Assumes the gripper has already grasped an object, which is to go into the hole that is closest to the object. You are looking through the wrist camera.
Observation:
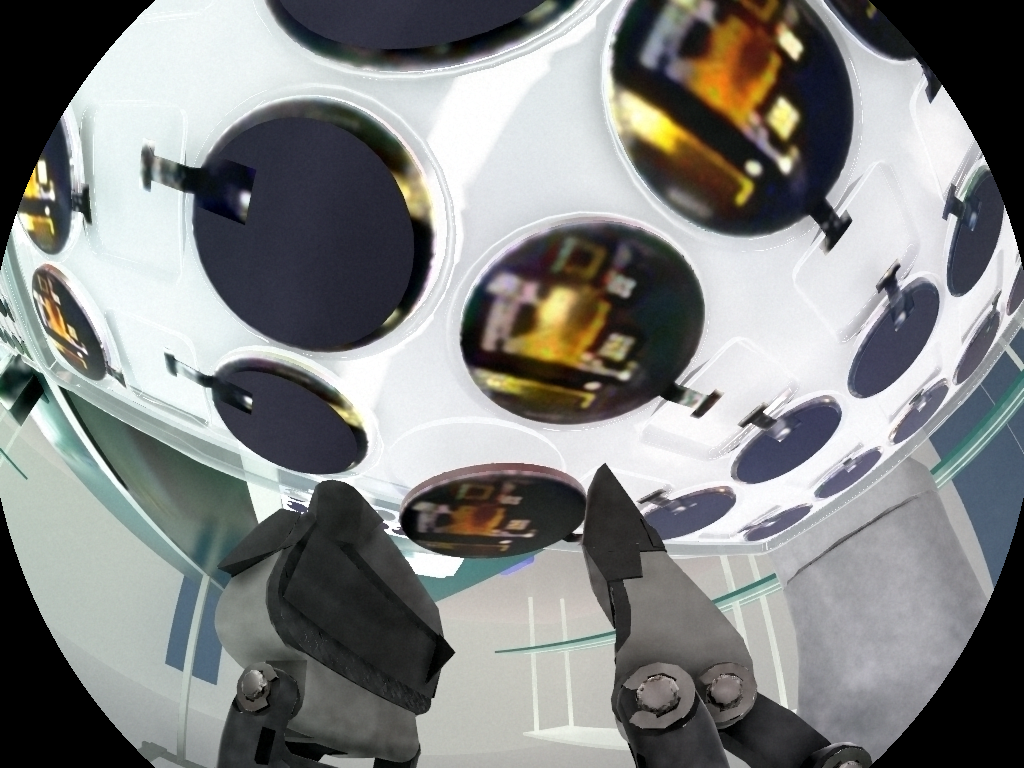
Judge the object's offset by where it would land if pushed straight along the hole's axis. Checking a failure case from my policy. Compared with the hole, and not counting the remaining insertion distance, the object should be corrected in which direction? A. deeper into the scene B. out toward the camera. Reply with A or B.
A

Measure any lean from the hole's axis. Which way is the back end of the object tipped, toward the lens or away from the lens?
Toward the lens

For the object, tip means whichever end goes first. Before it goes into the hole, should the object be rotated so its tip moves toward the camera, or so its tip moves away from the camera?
It should be rotated so its tip moves toward the camera.

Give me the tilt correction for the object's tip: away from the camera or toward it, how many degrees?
Toward the camera, 3°

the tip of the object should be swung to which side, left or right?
right

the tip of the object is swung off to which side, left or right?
left

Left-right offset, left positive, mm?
-5 mm

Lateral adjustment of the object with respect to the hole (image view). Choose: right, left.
Left

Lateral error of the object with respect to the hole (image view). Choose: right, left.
Right
